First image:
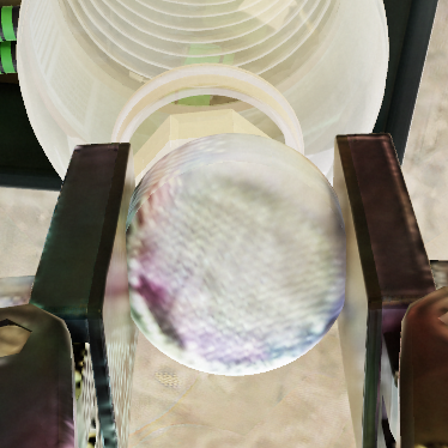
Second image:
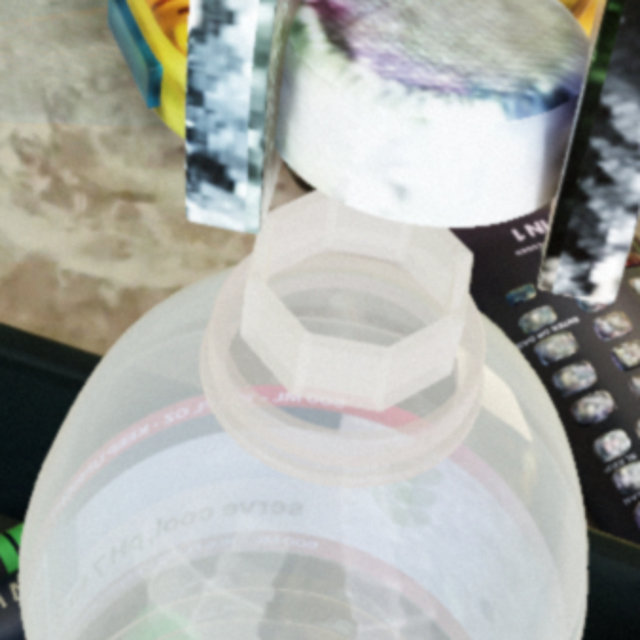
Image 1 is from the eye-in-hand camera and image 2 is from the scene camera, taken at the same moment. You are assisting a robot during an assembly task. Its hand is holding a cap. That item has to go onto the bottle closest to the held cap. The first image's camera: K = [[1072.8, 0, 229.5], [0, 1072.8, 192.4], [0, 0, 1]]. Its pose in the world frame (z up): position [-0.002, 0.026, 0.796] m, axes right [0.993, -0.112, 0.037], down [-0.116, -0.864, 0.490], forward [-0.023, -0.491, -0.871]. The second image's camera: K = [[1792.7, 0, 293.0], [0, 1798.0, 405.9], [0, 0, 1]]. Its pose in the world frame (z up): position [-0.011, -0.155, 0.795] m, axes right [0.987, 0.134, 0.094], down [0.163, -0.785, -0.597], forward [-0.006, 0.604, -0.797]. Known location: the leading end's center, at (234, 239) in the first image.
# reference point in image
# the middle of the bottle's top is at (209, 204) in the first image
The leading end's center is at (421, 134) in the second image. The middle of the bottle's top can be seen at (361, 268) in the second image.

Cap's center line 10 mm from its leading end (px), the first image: (235, 272)
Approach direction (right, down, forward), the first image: [-0.04, -0.49, 0.87]
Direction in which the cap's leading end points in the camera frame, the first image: [-0.01, -0.32, 0.95]
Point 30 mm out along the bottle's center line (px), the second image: (408, 15)
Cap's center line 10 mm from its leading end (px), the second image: (440, 33)
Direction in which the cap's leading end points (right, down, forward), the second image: [-0.11, 0.73, 0.67]
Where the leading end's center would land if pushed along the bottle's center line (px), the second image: (397, 248)
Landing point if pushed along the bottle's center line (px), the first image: (229, 181)

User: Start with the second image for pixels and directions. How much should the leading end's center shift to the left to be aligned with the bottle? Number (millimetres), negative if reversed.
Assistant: +3

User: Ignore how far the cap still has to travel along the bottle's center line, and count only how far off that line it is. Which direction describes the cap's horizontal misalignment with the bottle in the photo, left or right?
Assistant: Right

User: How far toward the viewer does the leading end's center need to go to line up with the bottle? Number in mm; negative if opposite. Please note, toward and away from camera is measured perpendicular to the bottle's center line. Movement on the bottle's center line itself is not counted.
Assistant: +3

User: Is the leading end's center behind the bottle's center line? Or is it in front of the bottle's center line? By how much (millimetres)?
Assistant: 3 mm behind

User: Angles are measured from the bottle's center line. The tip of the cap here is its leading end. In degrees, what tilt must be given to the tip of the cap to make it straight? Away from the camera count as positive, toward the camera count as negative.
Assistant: +11°
